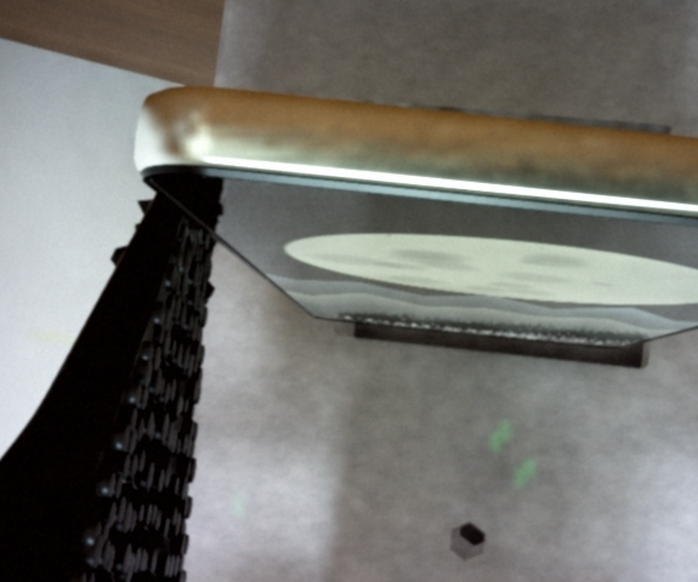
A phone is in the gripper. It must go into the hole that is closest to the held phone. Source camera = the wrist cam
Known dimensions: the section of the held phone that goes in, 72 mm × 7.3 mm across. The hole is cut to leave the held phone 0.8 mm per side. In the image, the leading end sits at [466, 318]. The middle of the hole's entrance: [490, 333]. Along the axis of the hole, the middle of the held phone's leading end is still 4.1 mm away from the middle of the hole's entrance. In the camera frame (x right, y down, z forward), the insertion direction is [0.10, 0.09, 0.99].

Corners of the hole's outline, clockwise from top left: [337, 297], [651, 330], [647, 369], [333, 335]
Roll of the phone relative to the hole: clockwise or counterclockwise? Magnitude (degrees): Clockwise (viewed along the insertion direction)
0.8° counterclockwise
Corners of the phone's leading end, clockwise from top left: [327, 288], [608, 317], [606, 348], [323, 320]
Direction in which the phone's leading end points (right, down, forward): [-0.04, 0.10, 0.99]
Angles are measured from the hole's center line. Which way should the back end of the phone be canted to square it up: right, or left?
It should be canted left.
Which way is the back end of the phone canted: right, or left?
It's canted right.
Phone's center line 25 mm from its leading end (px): [472, 309]
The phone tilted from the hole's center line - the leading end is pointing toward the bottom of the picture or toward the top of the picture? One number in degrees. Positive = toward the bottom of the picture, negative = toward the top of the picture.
0.6
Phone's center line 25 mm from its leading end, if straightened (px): [455, 311]
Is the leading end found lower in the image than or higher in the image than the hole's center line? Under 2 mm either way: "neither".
Higher
